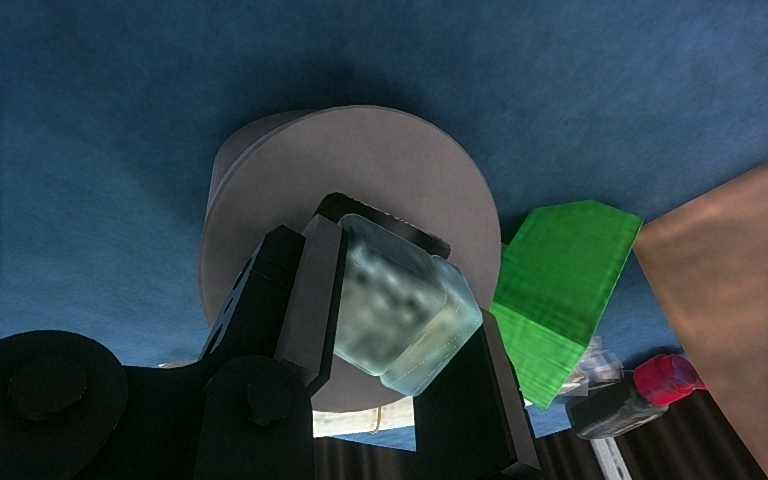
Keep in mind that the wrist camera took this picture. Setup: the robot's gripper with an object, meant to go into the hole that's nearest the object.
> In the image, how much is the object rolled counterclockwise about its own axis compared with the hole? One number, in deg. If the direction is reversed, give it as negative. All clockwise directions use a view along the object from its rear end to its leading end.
-3
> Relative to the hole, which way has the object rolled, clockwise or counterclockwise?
Clockwise
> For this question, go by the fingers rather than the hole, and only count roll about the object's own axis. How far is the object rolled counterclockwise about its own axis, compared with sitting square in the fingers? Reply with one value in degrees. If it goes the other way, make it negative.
-1
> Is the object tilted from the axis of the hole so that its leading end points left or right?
Right
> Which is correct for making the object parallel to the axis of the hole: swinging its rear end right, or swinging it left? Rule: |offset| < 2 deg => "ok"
Right
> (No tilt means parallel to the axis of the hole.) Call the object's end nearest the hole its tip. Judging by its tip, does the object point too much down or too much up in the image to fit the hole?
up
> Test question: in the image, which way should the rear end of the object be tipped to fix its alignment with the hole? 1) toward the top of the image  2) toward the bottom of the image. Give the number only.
1
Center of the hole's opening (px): [368, 268]
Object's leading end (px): [377, 276]
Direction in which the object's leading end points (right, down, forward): [-0.12, -0.41, 0.90]
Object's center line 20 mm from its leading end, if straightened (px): [411, 302]
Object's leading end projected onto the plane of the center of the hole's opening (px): [368, 268]
